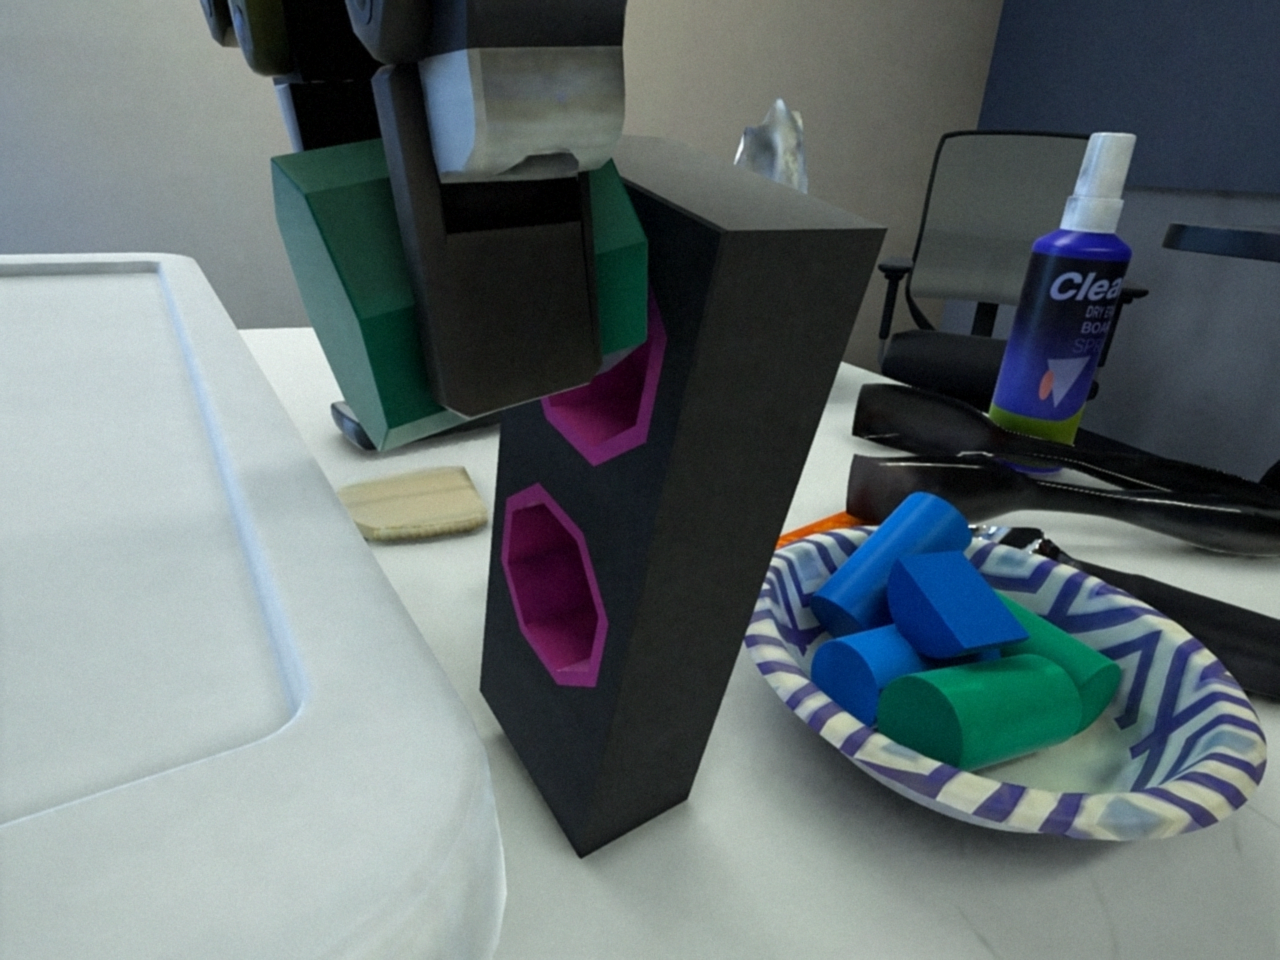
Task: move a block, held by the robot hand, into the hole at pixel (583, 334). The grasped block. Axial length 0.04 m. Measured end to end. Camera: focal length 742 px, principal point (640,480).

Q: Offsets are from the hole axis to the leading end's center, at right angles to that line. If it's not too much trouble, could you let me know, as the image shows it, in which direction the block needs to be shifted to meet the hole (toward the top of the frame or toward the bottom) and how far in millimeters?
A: Toward the bottom of the frame, 14.5 mm

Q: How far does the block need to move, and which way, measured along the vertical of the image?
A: 14.5 mm toward the bottom

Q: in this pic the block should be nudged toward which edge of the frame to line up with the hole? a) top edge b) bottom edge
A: b

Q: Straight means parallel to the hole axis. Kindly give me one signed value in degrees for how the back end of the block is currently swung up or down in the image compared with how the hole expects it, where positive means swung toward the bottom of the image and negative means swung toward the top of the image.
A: +11°

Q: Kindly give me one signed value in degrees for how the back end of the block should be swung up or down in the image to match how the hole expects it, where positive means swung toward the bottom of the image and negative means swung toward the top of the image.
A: -11°

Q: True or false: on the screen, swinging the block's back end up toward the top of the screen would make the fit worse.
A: False

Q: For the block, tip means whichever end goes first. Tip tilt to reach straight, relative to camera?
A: 5° away from the camera.

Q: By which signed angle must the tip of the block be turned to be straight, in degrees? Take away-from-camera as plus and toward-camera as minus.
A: +5°

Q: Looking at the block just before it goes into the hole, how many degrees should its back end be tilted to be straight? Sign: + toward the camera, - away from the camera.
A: +5°

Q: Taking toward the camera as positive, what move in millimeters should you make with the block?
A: -18.5 mm

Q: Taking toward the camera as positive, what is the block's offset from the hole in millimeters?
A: 18.5 mm
